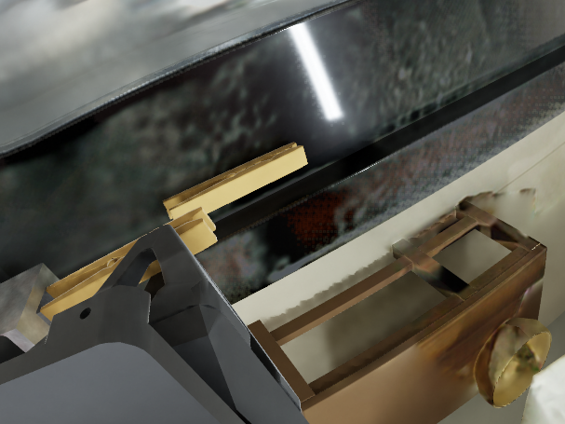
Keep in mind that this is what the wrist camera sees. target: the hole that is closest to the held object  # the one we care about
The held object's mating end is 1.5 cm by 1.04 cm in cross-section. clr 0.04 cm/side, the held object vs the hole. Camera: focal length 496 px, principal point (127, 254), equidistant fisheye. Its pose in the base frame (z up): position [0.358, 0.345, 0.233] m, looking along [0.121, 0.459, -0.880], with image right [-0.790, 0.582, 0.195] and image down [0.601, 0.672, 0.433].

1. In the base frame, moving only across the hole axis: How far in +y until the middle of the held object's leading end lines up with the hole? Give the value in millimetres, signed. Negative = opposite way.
0.6
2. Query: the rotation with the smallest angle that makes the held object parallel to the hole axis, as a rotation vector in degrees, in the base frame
[0, 6, -1]
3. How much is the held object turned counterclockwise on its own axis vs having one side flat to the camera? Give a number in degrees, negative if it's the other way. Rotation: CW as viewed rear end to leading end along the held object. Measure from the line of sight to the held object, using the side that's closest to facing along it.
33
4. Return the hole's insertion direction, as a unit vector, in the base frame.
[0.90, 0.00, -0.43]
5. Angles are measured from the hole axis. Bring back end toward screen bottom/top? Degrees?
Toward screen bottom, 4°
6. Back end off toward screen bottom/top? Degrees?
Toward screen top, 4°
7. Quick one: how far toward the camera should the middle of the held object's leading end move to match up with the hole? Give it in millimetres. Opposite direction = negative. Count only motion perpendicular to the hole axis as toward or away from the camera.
-0.6
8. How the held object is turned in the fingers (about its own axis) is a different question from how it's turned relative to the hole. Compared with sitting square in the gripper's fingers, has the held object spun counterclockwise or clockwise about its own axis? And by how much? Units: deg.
2° counterclockwise
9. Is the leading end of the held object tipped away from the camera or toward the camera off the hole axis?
toward
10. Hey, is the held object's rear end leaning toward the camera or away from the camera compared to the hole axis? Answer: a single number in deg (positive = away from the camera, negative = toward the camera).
4
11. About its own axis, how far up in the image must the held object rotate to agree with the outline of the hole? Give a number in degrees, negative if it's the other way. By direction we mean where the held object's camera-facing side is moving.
1
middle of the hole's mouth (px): (49, 307)
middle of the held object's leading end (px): (51, 306)
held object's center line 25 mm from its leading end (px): (95, 283)
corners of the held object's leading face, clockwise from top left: (46, 287), (62, 301), (56, 326), (39, 311)
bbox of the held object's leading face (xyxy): [39, 287, 62, 326]
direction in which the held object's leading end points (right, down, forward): [-0.80, 0.43, 0.42]
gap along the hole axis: 1.8 mm
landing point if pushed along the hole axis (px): (48, 307)
